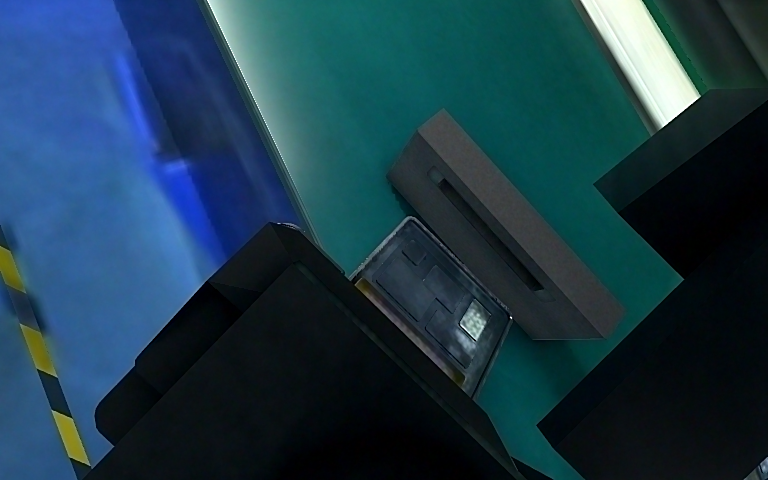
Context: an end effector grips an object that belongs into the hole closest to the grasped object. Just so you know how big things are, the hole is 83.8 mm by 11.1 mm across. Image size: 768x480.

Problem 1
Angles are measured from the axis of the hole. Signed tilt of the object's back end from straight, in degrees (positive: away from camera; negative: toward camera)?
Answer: -19°
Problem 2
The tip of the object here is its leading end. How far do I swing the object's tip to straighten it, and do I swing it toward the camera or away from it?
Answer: 19°, toward the camera
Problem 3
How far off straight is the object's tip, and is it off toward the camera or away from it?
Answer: 19°, away from the camera
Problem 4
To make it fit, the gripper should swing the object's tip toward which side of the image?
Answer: Right
